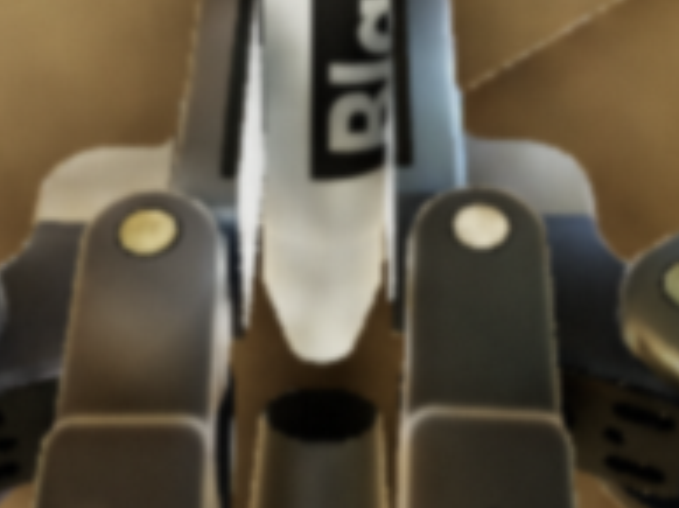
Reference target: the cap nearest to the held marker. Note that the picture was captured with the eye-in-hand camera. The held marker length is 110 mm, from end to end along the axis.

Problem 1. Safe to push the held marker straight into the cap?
Not yet. Tilt the held marker's tail end 14° further from the camera, pivoting on its leading end. Move the held marker 2 mm further from the camera. Then guide it straight in.
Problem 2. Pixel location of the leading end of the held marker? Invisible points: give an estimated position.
x=321, y=340
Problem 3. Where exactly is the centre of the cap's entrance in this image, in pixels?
x=321, y=415
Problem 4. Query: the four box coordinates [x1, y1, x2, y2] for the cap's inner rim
[263, 389, 378, 443]
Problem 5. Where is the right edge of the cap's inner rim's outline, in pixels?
x=378, y=416
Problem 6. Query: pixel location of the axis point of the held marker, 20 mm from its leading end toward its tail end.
x=323, y=204
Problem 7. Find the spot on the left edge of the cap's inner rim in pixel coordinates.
x=263, y=414
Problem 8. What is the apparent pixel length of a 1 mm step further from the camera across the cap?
3.7
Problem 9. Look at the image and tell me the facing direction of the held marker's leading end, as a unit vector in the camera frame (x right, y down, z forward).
[-0.02, 0.92, 0.40]
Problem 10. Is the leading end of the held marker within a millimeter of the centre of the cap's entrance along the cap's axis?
no
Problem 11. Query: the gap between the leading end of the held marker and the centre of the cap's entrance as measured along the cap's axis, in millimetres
11
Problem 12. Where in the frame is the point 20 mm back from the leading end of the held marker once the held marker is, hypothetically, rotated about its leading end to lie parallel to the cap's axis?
x=325, y=187
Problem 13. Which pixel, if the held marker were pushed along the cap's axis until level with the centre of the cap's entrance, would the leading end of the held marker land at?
x=319, y=423
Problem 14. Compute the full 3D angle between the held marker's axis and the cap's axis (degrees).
14
